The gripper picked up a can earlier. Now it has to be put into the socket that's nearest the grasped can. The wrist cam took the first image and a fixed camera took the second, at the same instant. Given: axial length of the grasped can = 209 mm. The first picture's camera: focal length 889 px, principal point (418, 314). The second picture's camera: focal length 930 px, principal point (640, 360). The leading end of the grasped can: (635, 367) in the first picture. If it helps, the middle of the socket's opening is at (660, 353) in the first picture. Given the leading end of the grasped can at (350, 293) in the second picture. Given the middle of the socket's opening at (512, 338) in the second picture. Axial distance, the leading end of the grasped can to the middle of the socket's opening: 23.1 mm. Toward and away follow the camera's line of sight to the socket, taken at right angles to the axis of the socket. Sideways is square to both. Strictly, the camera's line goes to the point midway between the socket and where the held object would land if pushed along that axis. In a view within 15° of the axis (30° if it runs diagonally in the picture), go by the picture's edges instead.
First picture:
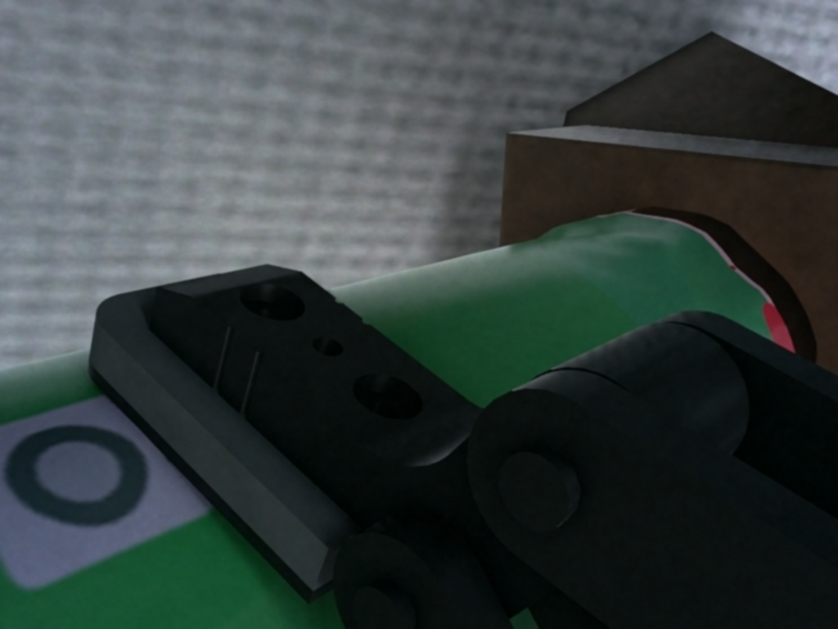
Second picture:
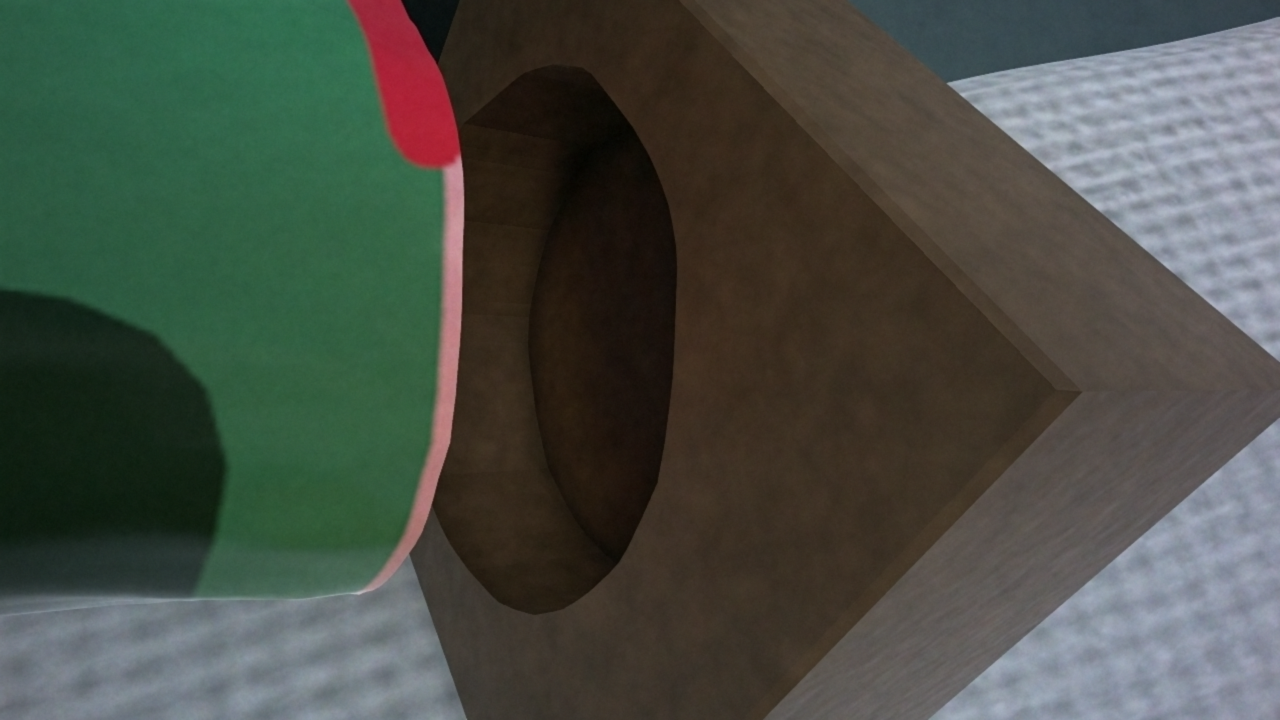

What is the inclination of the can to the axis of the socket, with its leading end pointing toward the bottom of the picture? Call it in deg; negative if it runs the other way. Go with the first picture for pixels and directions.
+1
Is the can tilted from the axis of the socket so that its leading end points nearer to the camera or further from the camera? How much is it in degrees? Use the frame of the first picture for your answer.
1° nearer
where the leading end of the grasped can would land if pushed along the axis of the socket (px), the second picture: (513, 303)
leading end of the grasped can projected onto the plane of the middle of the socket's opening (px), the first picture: (675, 344)
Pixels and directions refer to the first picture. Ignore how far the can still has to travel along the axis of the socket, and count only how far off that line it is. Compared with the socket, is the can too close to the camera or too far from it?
Too close
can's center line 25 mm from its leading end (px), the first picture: (581, 396)
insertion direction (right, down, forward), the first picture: [0.62, -0.21, 0.76]
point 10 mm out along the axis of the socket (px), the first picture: (643, 363)
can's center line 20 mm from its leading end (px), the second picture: (173, 285)
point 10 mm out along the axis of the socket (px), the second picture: (446, 336)
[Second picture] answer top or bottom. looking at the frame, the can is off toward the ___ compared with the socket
top
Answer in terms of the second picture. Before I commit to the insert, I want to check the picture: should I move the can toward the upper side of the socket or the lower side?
Move it toward the lower side in the picture.
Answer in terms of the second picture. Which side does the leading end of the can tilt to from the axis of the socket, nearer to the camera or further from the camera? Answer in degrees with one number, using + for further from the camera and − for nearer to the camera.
-1
